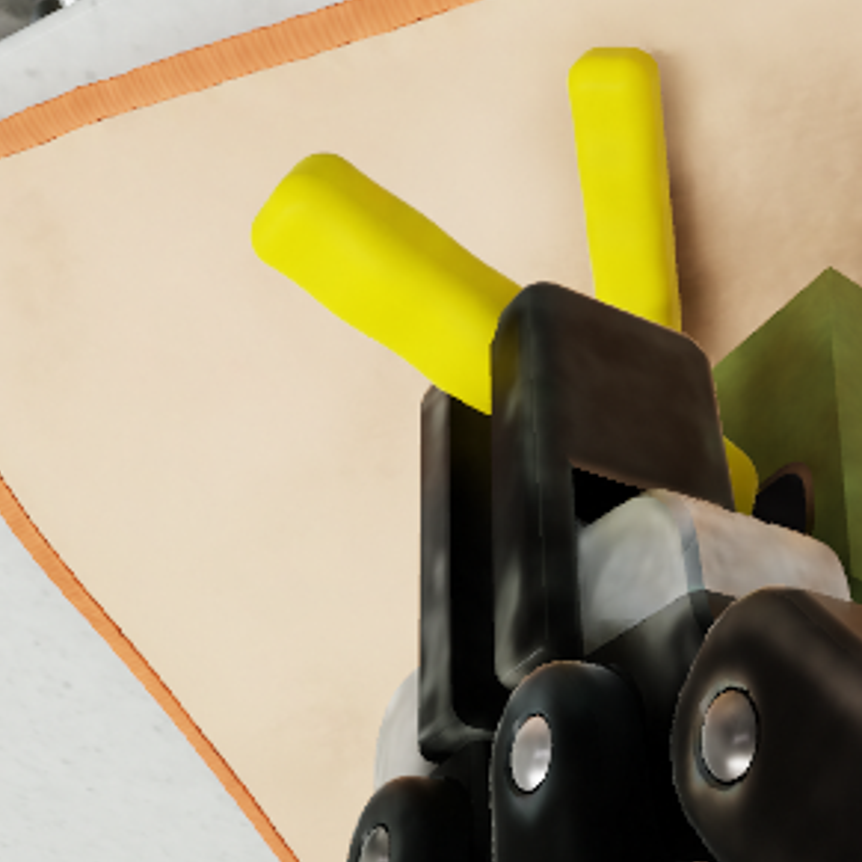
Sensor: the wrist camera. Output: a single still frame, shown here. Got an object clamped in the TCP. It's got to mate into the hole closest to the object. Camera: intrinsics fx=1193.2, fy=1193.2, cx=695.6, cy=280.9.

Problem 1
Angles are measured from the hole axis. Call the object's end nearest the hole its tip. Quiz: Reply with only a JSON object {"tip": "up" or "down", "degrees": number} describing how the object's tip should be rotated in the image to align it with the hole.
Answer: {"tip": "up", "degrees": 7}

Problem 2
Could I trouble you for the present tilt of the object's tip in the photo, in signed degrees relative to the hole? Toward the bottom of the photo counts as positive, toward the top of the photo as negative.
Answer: +7°

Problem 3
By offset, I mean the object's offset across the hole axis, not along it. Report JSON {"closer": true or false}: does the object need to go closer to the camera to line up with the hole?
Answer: {"closer": true}

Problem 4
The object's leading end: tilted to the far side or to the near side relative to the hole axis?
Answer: Near side

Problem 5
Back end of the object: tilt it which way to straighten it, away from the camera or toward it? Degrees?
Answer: Toward the camera, 7°
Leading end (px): (734,519)
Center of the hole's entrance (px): (764,533)
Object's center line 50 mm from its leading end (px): (321,224)

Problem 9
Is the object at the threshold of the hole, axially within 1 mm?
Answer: Yes
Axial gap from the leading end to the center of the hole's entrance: 0 mm
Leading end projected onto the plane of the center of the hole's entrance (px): (736,520)
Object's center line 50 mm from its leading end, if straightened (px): (285,283)
